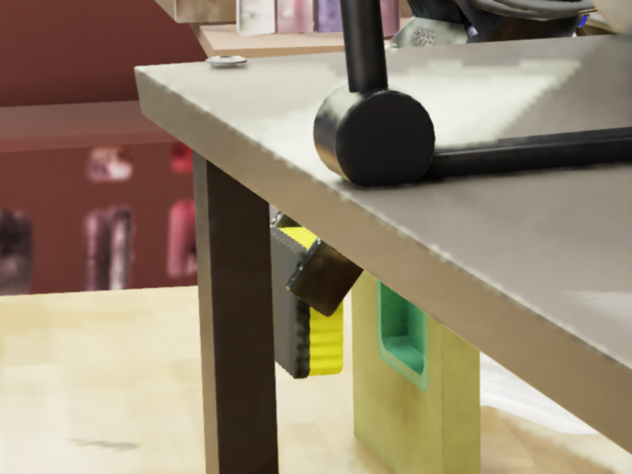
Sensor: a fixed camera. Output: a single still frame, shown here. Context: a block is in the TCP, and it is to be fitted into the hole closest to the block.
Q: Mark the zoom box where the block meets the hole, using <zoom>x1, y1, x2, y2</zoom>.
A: <zoom>270, 160, 530, 420</zoom>
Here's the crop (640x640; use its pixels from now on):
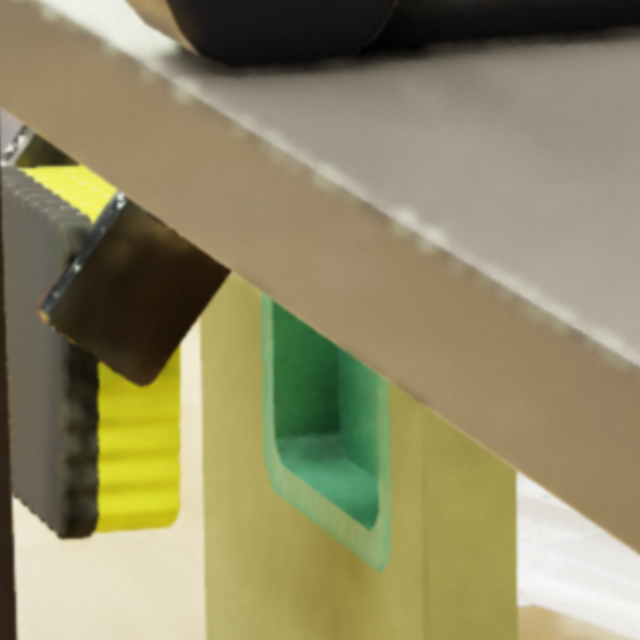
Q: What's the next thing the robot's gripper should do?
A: Move the block 2 mm toward the bottom of the picture and 1 mm to the near side. Then push it straight in.
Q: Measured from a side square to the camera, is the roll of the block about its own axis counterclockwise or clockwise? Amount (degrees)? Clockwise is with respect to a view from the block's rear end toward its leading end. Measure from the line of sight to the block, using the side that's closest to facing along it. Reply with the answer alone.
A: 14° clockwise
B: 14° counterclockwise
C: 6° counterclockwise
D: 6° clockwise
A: A
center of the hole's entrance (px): [323, 341]
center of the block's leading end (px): [135, 342]
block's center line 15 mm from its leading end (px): [45, 348]
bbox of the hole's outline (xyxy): [269, 153, 379, 537]
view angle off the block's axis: 74°
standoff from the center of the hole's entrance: 31 mm
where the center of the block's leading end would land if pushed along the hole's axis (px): [319, 326]
